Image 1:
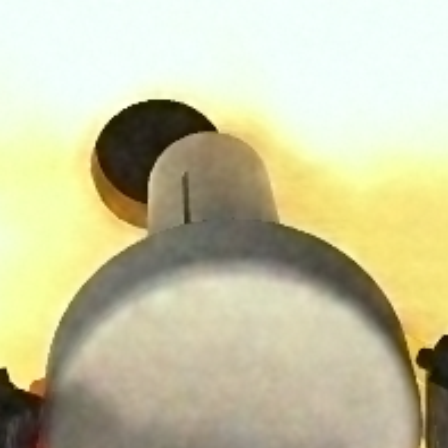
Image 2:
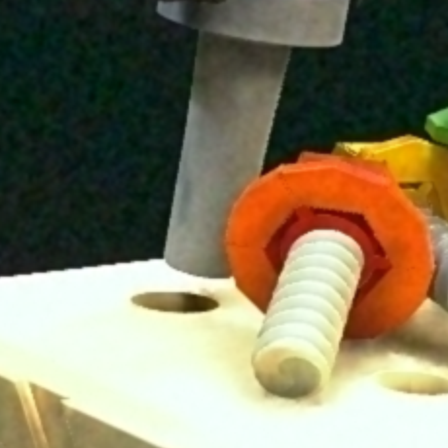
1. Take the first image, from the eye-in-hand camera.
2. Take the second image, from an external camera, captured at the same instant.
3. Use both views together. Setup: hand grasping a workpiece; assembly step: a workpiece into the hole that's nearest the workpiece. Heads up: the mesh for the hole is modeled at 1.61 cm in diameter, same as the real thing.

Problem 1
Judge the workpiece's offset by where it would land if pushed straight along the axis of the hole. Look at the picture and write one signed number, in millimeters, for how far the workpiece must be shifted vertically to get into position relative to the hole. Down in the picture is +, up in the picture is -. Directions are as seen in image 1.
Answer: -1 mm
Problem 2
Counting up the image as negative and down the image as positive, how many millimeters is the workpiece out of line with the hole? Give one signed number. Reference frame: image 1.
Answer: +1 mm
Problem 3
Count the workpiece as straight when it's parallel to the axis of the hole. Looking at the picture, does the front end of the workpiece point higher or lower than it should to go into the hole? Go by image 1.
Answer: higher
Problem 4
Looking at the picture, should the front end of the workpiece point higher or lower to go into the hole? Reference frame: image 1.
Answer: lower
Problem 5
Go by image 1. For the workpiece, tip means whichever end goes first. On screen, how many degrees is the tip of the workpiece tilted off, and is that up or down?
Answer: 8°, up
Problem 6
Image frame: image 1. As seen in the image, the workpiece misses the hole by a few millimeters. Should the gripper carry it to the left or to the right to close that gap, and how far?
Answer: To the left, 6 mm
